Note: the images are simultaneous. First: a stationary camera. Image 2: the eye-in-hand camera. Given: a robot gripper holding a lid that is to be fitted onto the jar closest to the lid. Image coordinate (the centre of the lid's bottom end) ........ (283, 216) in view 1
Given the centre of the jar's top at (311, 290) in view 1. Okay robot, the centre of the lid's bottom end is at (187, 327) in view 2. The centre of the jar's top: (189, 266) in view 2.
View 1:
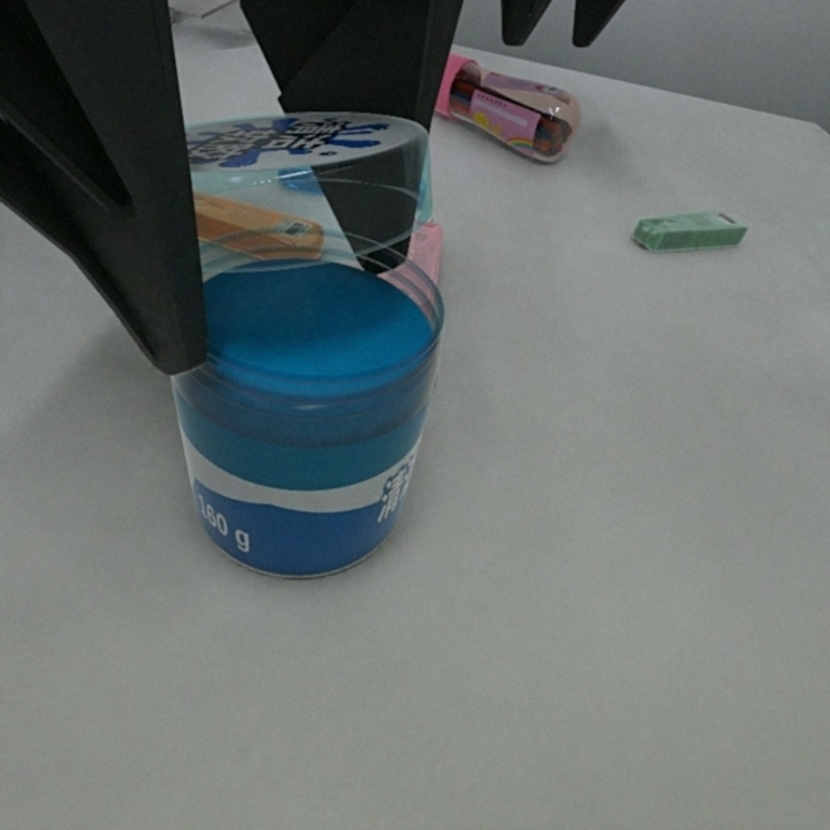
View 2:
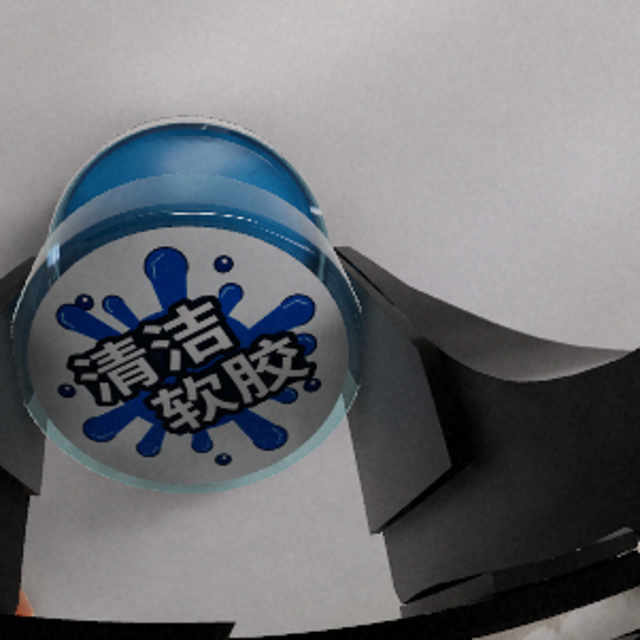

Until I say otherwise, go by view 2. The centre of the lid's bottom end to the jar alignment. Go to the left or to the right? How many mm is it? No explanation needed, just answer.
0.4 mm right
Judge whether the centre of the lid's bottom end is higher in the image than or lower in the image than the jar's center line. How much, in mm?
9.8 mm lower
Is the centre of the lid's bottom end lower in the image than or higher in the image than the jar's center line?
lower
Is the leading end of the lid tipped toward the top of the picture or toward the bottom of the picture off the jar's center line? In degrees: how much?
14° up
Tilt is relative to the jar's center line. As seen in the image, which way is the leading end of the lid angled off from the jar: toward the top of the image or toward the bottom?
top
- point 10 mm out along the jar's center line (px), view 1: (313, 251)
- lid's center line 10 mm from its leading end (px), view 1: (275, 167)
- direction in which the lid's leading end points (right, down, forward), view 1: [0.04, 0.81, 0.58]
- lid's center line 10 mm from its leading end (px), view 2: (188, 355)
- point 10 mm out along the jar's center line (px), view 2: (189, 276)
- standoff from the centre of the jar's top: 13.9 mm
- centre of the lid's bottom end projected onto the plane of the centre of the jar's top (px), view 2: (187, 309)
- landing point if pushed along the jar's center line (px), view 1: (283, 271)
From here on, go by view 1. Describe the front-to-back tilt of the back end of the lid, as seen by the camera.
Leaning away from the camera
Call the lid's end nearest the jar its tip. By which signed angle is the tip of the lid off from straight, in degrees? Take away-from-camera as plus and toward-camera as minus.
-10°
